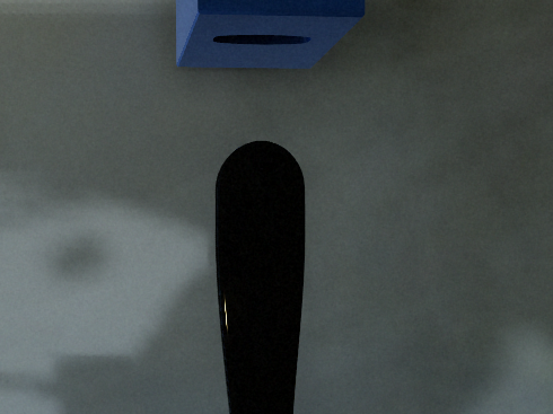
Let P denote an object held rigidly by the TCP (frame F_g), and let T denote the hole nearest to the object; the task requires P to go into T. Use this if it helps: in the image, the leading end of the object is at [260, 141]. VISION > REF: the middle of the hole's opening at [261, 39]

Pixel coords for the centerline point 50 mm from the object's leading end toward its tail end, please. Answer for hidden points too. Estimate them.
[257, 371]
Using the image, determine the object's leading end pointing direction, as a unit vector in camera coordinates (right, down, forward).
[-0.01, -0.99, -0.14]
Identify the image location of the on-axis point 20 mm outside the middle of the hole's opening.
[262, 130]
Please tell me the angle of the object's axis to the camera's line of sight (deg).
83 degrees
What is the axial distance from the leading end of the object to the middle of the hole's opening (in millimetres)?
24 mm
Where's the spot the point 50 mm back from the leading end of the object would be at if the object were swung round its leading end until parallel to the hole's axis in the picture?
[261, 374]
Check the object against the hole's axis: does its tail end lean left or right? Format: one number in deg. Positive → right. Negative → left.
-1
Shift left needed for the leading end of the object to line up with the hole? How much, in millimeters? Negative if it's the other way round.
0
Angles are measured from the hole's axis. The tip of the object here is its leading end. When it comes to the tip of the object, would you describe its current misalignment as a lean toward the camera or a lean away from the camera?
Toward
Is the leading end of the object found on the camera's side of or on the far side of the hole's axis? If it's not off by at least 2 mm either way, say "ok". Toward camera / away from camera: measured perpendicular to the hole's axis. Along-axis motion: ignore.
camera's side
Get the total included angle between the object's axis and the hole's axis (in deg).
5 degrees
